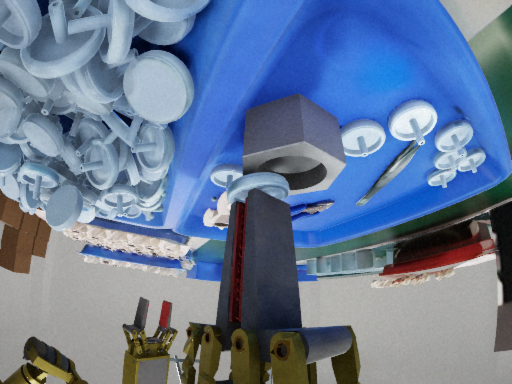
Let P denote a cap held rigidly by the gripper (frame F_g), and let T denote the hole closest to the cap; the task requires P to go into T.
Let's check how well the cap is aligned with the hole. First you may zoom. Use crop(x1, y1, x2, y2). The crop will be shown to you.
crop(200, 60, 400, 260)
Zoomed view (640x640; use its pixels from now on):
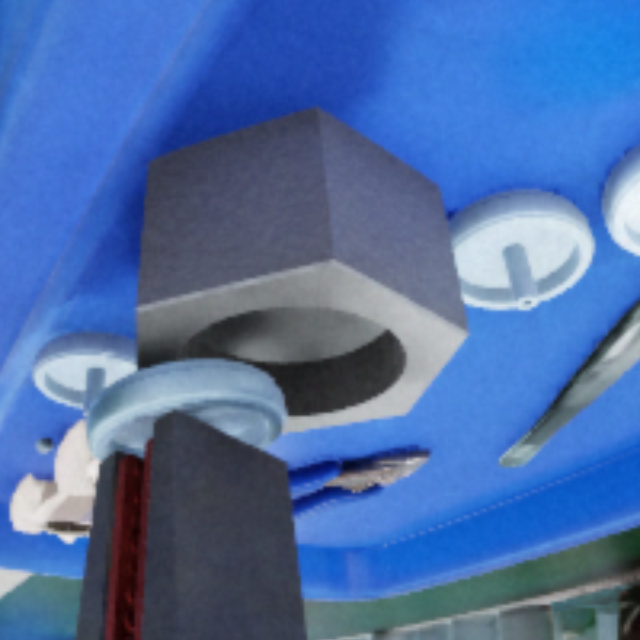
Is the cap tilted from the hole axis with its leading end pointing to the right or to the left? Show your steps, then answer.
Leading end at (183, 404)
10 mm back along its center line: (191, 461)
If it were straight, that would be at (180, 461)
The difference has a component of 10.7 px to the right
At about 6.36 px/mm, that's 10.7 / 6.36 = 1.7 mm
Its back end leans asin(1.7 / 10) = 10° that way, so its leading end points to the left
So: left
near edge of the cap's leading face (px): (176, 360)
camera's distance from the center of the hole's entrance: 11.6 cm
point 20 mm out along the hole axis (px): (295, 486)
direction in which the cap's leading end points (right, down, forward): [-0.13, -0.91, 0.39]
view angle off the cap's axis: 66°
